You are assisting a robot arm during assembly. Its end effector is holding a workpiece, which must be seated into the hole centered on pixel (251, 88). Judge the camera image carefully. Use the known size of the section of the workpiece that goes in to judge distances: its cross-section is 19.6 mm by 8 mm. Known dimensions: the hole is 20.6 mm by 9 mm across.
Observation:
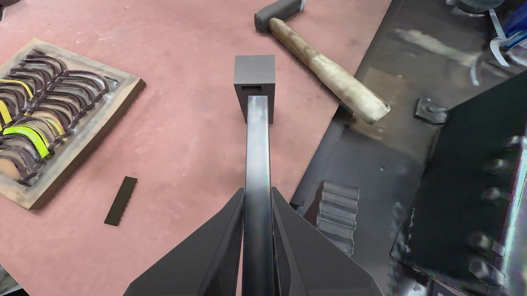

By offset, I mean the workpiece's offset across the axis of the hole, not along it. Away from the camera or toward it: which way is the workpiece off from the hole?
toward
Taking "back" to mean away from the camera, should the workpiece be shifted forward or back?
back
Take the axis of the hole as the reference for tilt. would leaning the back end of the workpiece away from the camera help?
yes
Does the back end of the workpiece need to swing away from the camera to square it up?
Yes
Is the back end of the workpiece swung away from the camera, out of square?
No
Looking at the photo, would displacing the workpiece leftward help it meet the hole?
Yes
